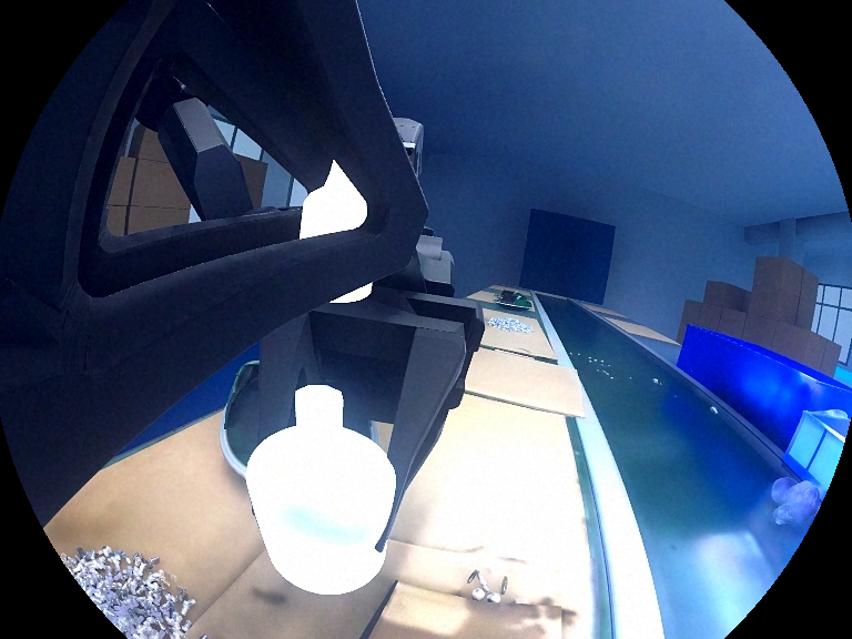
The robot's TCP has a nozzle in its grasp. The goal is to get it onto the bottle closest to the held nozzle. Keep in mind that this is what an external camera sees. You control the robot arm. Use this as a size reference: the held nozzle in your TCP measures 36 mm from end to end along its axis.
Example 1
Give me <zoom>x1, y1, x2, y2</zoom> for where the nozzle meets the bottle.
<zoom>150, 120, 510, 480</zoom>
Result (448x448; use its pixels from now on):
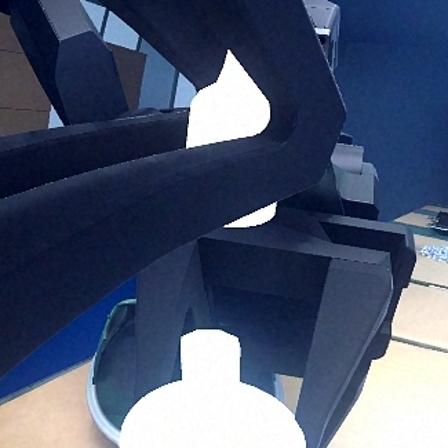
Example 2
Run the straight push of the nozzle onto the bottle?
Not yet. Tilt the nozzle's tail end 14 degrees away from the camera, pivoting on its leading end. Shift the nozzle 2.1 mm left and 2.5 mm away from the camera. Then guide it straight on.
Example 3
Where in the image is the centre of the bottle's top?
(210, 342)
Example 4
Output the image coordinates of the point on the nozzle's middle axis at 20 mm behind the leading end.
(241, 94)
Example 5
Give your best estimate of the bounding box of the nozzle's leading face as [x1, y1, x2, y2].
[182, 190, 275, 227]
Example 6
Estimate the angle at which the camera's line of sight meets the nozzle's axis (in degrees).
68 degrees
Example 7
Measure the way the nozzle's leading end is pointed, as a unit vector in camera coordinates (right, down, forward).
[-0.20, 0.88, 0.44]
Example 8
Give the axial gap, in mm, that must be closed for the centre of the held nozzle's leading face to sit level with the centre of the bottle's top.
28.7 mm
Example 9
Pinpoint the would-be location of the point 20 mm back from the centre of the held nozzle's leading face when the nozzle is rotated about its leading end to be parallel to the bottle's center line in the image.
(243, 96)
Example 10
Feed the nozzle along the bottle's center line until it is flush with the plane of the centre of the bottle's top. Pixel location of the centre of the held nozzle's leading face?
(220, 349)
